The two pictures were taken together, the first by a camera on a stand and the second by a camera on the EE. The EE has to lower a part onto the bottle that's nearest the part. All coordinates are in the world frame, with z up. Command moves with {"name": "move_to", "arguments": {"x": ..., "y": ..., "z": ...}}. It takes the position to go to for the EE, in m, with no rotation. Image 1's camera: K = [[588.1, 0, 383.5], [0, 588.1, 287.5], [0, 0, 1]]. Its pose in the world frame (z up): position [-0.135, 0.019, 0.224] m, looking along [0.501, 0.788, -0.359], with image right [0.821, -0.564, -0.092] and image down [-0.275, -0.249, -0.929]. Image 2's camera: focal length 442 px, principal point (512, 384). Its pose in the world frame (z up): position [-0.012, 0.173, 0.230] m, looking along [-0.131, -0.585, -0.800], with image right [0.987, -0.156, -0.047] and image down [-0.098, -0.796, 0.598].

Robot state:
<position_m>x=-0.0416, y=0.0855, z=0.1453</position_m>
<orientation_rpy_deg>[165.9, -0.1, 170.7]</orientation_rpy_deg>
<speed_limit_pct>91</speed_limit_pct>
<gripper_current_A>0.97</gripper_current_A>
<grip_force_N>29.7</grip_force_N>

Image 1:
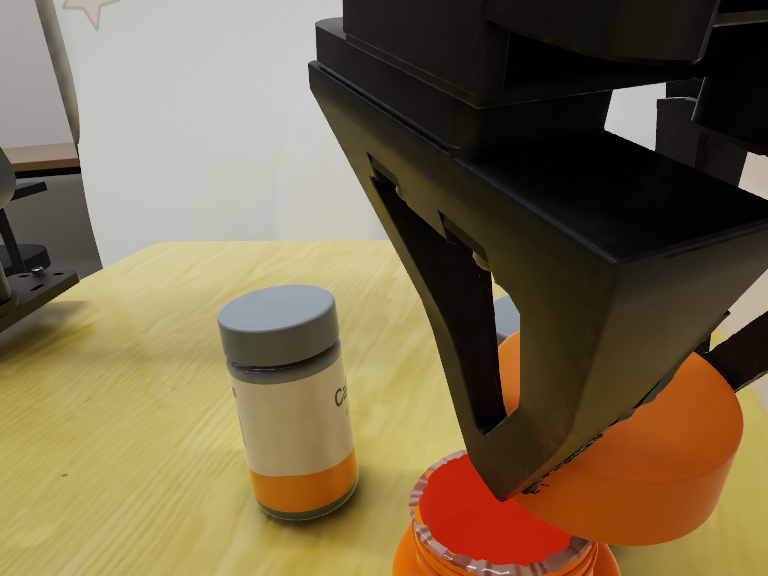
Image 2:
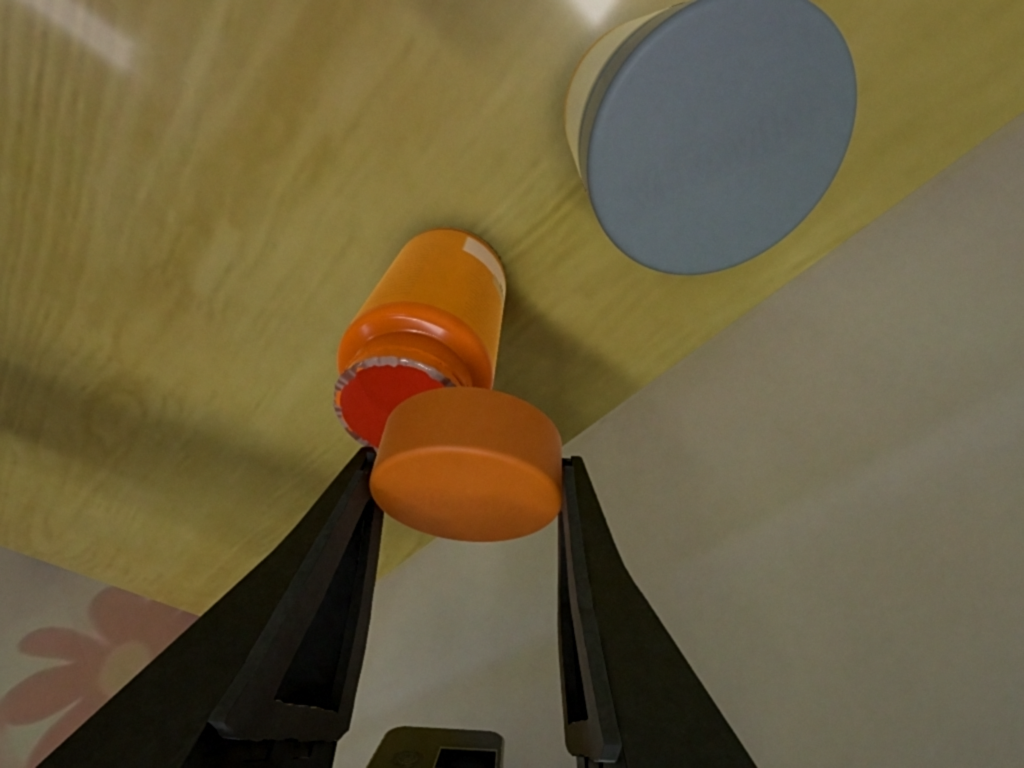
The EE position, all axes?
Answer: x=-0.0416, y=0.0855, z=0.1453
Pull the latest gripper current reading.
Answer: 0.97 A
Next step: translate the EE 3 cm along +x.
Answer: {"name": "move_to", "arguments": {"x": -0.0116, "y": 0.0855, "z": 0.1453}}
